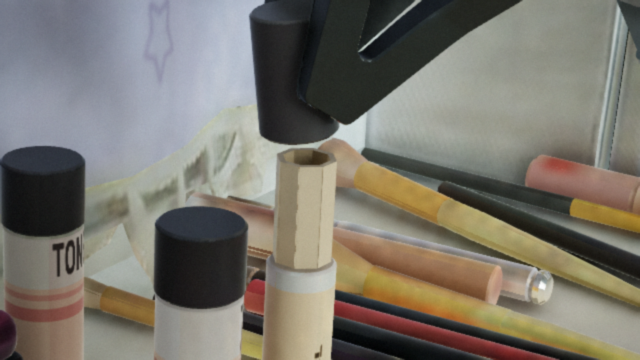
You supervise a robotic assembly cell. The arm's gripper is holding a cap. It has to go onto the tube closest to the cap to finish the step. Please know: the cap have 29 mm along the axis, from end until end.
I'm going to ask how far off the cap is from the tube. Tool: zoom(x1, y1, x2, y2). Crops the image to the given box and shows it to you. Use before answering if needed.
zoom(160, 0, 430, 270)
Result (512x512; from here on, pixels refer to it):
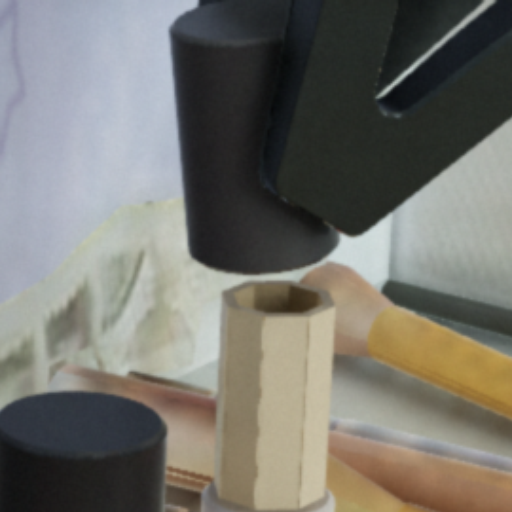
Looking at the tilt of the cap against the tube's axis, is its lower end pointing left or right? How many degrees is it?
right, 7 deg
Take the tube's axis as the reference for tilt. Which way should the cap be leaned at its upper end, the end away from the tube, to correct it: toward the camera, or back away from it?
Back away from it
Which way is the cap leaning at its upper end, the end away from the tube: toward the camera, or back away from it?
Toward the camera
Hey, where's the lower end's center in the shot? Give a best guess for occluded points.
(264, 248)
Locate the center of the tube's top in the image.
(278, 298)
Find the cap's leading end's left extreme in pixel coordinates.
(188, 253)
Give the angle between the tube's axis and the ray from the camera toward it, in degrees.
71 deg
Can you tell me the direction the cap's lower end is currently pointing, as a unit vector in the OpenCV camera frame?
[0.07, 0.92, 0.39]
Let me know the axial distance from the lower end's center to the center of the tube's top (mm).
6.5 mm
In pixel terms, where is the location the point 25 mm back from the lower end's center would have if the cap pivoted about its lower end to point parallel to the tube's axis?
(275, 48)
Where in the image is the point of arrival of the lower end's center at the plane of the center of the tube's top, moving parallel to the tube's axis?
(262, 299)
